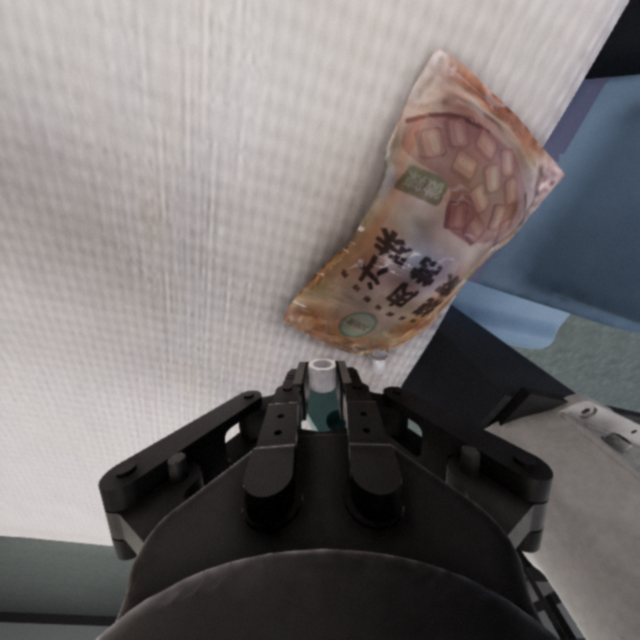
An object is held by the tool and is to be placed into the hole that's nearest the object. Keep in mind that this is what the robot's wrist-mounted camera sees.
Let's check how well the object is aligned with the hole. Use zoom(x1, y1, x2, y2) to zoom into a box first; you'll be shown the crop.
zoom(260, 340, 390, 470)
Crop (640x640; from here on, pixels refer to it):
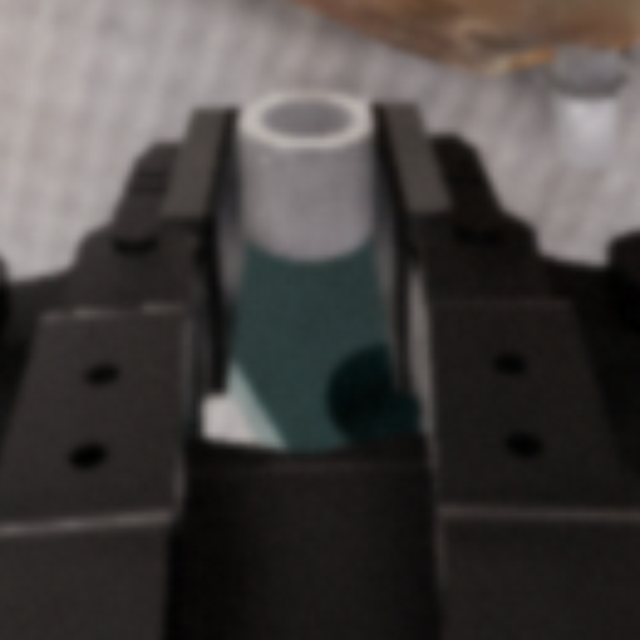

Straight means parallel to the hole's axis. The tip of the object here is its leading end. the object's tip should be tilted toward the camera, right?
no

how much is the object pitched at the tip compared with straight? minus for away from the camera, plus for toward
+14°

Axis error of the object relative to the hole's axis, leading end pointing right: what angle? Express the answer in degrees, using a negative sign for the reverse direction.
-8

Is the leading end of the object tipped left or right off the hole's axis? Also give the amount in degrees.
Left, 8 degrees

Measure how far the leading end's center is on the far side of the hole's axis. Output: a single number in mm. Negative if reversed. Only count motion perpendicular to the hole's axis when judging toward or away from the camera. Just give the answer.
-4

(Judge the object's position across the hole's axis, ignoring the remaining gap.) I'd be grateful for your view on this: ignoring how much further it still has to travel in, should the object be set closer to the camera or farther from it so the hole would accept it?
farther

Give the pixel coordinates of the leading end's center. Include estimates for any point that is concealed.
(307, 227)

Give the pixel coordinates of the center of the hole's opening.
(386, 394)

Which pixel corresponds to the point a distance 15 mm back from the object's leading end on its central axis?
(307, 128)

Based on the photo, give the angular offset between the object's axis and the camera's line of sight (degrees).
61 degrees

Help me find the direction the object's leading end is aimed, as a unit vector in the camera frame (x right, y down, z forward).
[0.00, 0.98, 0.21]

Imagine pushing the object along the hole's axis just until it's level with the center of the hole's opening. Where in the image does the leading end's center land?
(339, 422)

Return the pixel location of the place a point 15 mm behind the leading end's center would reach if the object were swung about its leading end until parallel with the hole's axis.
(294, 144)
